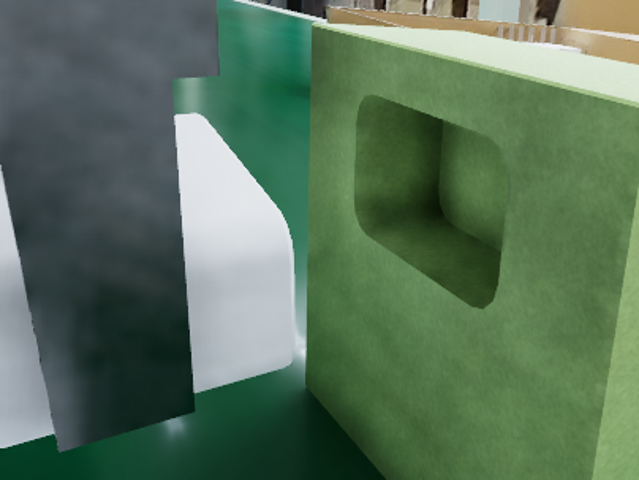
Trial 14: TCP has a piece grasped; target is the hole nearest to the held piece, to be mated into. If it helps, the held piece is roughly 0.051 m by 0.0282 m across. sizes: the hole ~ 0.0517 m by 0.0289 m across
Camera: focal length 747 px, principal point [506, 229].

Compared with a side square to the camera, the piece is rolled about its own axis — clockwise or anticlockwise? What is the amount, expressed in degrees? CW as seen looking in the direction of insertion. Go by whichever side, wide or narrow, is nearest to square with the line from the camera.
Clockwise, 30°
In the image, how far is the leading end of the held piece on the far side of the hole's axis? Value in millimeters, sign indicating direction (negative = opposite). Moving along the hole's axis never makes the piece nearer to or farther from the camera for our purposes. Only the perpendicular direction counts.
12.6
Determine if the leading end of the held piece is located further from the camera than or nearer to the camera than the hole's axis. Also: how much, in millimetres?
Further, 12.6 mm
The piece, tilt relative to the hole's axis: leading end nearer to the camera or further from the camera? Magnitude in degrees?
Nearer, 3°
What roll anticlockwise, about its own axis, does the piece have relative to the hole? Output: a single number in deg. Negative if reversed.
-9
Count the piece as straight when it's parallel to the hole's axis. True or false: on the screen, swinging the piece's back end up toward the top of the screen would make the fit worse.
False
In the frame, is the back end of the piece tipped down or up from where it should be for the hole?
down
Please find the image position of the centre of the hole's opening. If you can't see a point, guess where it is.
[418, 192]
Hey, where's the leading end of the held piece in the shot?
[242, 230]
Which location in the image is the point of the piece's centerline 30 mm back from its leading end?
[40, 266]
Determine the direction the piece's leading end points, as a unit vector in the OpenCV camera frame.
[0.82, -0.18, 0.55]
